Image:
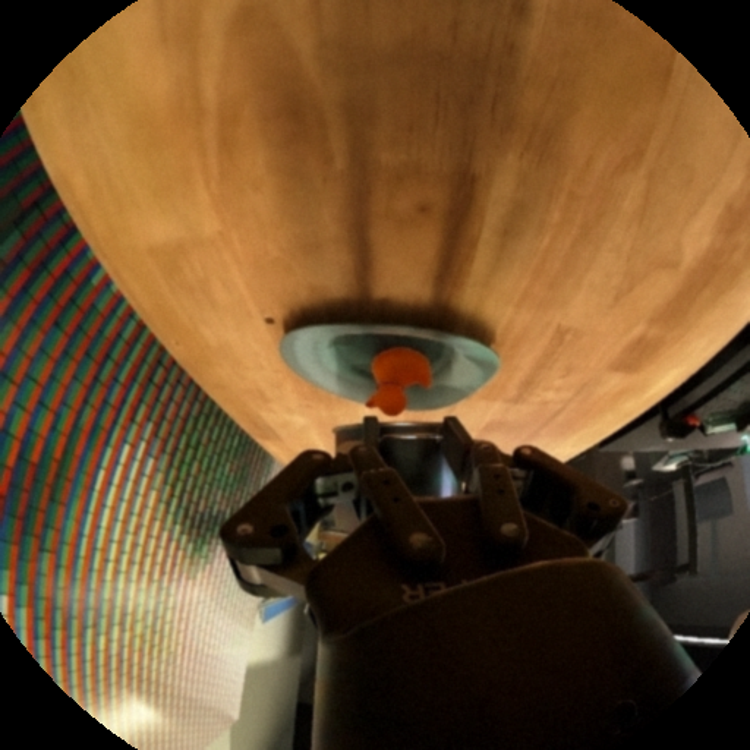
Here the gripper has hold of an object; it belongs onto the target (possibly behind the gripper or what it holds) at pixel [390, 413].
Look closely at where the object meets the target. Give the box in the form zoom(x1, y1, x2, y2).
zoom(270, 320, 460, 510)
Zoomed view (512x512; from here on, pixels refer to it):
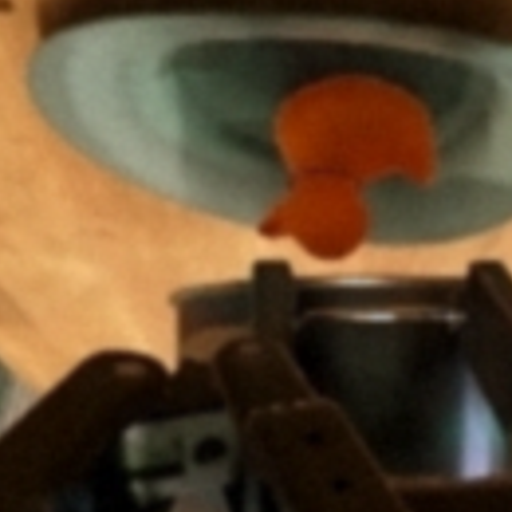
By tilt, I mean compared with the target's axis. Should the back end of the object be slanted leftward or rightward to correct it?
It should be slanted leftward.
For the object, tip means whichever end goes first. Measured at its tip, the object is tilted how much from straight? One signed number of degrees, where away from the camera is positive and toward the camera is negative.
-14°
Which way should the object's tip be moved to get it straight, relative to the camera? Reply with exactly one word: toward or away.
away
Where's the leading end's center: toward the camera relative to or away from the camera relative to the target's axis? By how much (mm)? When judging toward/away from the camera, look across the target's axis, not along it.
Can't tell exactly from this view: probably between 10.0 mm toward and 2.0 mm away. A closer look or another angle would help.
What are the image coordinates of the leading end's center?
(346, 297)
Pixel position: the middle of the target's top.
(325, 253)
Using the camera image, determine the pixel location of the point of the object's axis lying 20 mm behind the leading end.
(347, 371)
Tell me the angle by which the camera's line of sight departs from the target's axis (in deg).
66
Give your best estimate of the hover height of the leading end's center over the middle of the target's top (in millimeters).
13.2
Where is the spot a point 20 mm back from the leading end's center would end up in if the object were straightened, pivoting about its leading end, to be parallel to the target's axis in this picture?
(340, 368)
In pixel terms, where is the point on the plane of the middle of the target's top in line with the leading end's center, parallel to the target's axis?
(350, 253)
